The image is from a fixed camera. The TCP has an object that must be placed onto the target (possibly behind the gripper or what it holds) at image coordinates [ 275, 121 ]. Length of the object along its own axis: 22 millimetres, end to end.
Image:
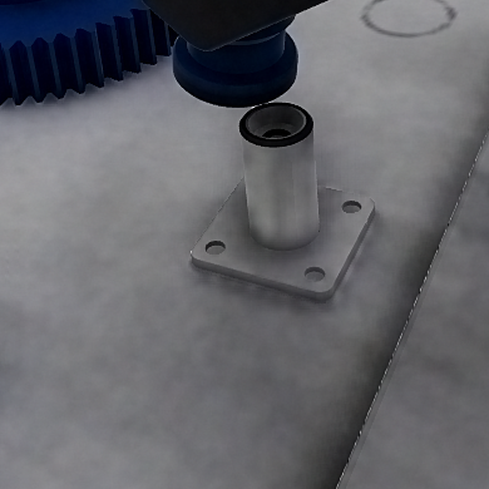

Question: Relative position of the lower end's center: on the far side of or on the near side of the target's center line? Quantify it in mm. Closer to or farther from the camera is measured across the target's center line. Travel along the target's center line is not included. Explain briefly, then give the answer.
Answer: Lower end at (234, 70), target at (275, 121)
Gap along the axis ≈ 2.7 mm
Pushed straight on, it lands at (236, 89)
Its miss has a component of 34.6 px to the far side
Scale that way ≈ 4.76 px/mm
Offset = 34.6 / 4.76 = 7.3 mm
Answer: 7.3 mm to the far side
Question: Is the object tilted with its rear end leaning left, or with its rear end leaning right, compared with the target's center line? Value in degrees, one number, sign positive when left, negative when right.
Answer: -6
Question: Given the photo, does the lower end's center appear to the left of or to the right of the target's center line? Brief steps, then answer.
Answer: Lower end at (234, 70), target at (275, 121)
Gap along the axis ≈ 2.7 mm
Pushed straight on, it lands at (236, 89)
Its miss has a component of 36.2 px left
Scale that way ≈ 8.6 px/mm
Offset = 36.2 / 8.6 = 4.2 mm
Answer: Left
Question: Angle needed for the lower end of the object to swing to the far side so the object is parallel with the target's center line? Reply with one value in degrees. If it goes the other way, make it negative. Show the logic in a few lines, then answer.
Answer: If it were straight, the object would be seen about 59° from end-on
It's seen about 53° from end-on
Its rear end leans 59 - 53 = 6° to the near side, so its lower end points to the far side
Answer: -6
